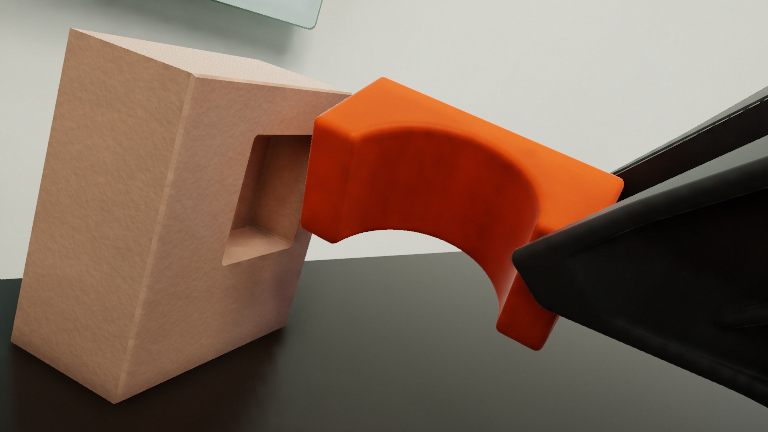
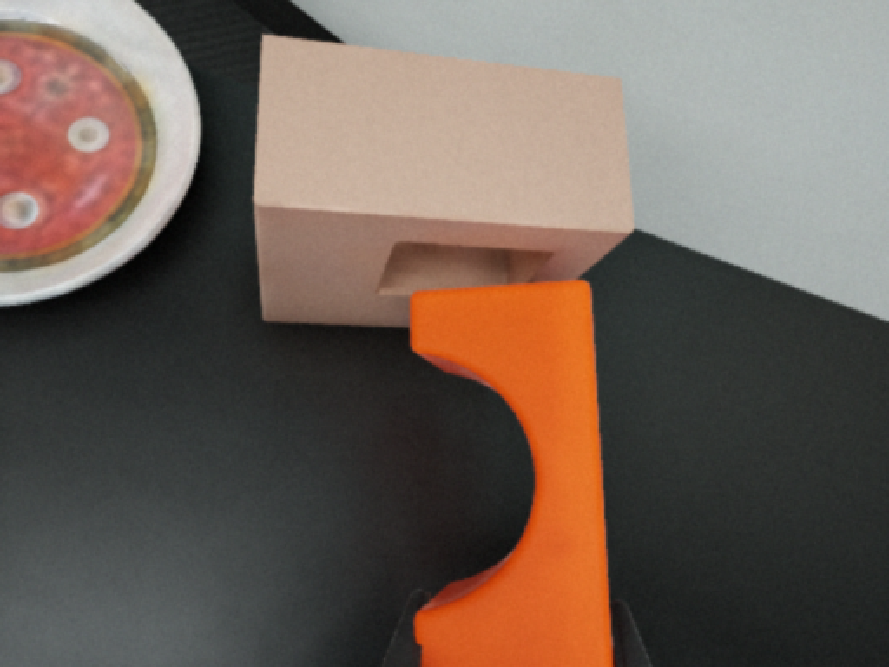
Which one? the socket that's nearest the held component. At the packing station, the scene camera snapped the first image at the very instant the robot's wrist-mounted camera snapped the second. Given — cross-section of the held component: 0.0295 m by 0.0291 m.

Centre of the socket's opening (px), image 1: [275, 196]
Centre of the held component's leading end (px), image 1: [339, 149]
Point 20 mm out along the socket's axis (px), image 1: [347, 227]
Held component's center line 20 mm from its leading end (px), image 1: [414, 185]
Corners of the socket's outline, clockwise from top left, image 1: [255, 134], [323, 134], [291, 247], [220, 266]
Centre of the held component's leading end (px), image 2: [506, 303]
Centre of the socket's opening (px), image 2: [458, 274]
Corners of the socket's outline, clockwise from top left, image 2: [395, 241], [557, 252], [508, 301], [374, 294]
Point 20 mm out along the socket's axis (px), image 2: [460, 372]
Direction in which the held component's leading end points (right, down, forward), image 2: [-0.02, -0.98, 0.18]
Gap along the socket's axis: 10 mm
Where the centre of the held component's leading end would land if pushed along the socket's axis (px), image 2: [504, 248]
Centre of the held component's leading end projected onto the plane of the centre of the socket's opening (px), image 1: [302, 135]
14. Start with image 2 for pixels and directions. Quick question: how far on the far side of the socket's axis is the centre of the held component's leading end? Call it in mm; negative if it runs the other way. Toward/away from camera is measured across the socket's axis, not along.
-13
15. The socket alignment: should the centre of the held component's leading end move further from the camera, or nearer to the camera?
Further
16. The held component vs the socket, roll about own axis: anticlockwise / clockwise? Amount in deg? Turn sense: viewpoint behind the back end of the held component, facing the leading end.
23 degrees anticlockwise
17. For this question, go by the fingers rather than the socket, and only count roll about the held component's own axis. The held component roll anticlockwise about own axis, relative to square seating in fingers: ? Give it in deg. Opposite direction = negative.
6
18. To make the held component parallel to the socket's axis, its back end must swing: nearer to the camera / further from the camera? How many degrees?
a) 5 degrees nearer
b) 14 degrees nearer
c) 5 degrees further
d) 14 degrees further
a
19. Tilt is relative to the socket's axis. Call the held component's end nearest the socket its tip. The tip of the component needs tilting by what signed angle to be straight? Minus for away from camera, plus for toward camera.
-5°
